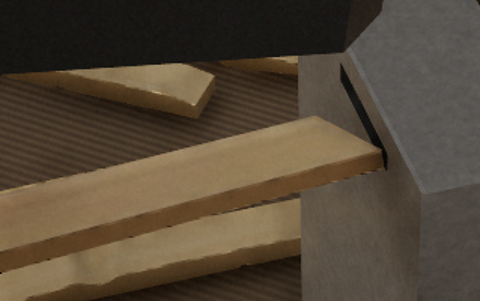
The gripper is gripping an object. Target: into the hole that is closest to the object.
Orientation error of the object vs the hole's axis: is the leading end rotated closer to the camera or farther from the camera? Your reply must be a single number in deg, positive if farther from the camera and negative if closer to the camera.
10
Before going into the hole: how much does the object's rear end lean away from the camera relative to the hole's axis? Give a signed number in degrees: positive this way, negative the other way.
-10
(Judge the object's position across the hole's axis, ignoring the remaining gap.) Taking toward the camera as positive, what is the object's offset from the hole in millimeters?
2.5 mm
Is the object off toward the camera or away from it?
toward
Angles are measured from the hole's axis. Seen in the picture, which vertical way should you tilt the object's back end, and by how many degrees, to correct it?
Up, 3°
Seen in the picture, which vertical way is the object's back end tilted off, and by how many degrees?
Down, 3°
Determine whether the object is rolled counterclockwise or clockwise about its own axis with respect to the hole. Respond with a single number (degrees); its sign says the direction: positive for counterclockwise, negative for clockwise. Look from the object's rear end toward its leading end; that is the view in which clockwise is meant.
23
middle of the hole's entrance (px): [363, 115]
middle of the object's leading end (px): [348, 141]
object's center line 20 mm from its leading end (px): [202, 179]
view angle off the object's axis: 67 degrees
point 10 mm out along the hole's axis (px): [288, 130]
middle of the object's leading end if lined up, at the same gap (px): [339, 120]
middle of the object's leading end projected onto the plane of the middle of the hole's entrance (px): [372, 136]
